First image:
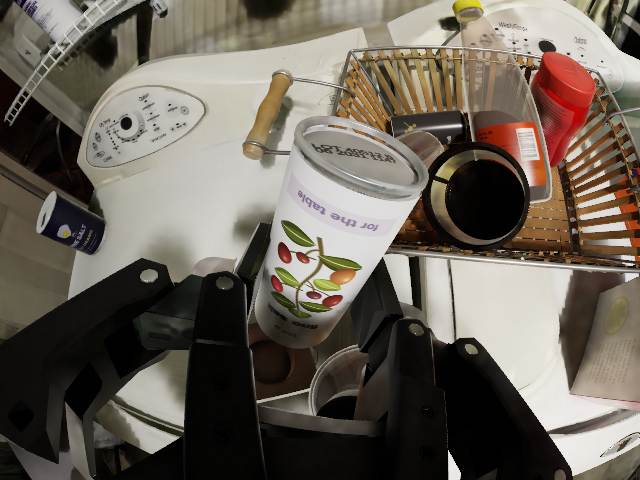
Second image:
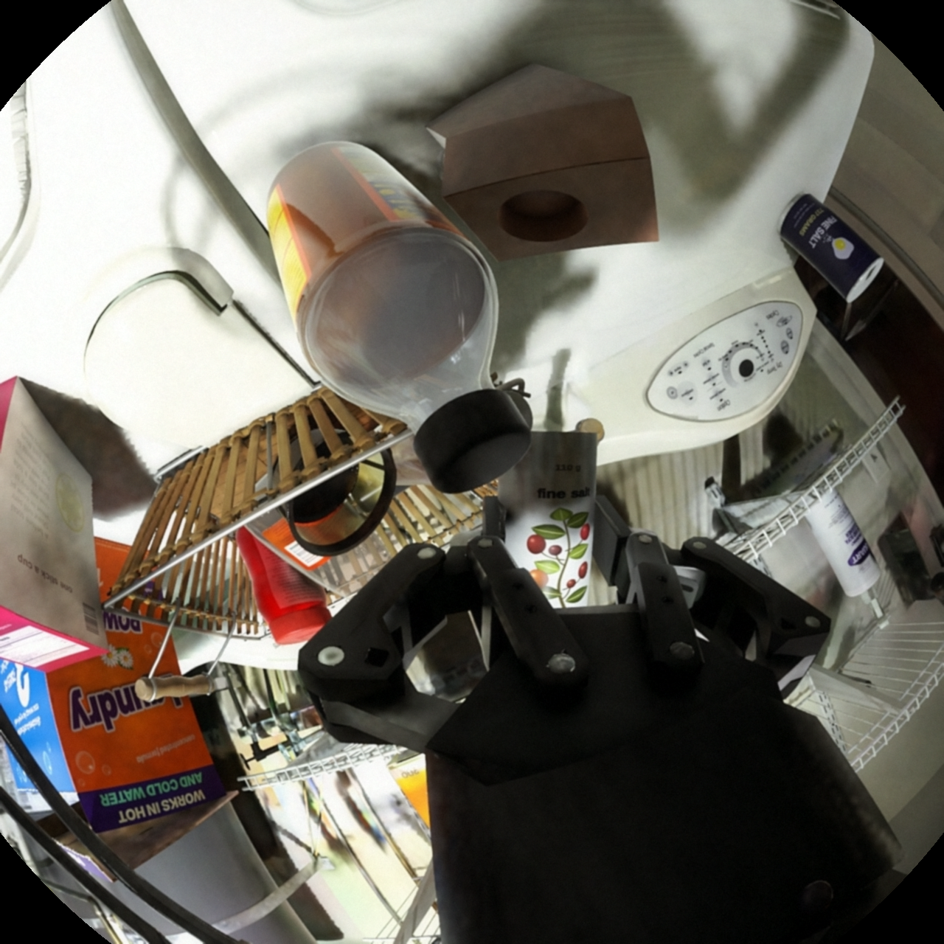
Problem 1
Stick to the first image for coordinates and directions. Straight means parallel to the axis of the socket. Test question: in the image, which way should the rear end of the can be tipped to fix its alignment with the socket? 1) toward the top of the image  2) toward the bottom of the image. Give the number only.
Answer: 2
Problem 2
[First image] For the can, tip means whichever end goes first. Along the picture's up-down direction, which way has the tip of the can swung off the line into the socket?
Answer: Downward
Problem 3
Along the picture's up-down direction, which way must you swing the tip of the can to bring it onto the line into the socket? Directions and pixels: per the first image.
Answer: Upward
